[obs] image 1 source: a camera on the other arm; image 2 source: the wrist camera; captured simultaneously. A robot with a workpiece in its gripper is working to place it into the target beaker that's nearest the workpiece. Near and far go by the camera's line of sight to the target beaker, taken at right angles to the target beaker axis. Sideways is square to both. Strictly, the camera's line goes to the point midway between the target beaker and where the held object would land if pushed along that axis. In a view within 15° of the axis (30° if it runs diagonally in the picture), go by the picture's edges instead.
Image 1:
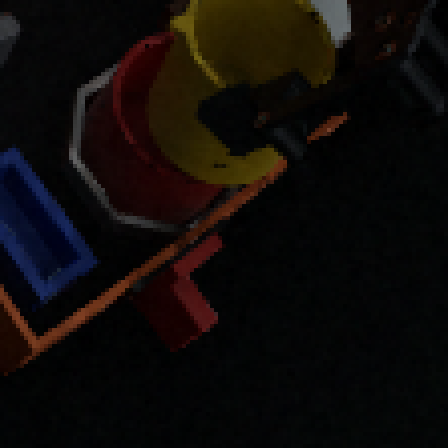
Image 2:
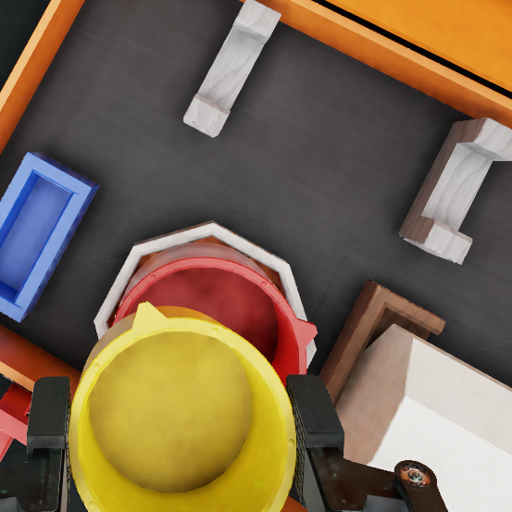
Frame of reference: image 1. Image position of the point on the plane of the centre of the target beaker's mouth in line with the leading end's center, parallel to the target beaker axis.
(199, 139)
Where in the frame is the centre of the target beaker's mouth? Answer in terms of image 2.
(205, 358)
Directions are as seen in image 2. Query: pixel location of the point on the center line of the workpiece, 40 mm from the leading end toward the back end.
(181, 434)
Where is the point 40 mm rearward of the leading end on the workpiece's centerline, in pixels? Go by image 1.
(258, 44)
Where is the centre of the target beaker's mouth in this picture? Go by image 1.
(190, 105)
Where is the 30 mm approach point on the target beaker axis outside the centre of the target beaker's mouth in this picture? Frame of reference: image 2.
(210, 390)
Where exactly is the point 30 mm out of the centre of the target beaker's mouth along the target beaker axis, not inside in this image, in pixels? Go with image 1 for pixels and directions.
(225, 62)
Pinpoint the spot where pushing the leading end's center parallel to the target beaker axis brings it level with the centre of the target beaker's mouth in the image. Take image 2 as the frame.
(169, 384)
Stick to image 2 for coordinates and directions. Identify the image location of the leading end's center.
(169, 401)
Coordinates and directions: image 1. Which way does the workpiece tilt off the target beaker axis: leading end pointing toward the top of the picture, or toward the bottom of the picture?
Down
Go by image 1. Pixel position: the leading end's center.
(217, 120)
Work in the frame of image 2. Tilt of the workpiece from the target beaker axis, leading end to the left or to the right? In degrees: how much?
Left, 4 deg
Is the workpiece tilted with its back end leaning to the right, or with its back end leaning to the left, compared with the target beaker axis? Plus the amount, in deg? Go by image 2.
Right, 4 deg
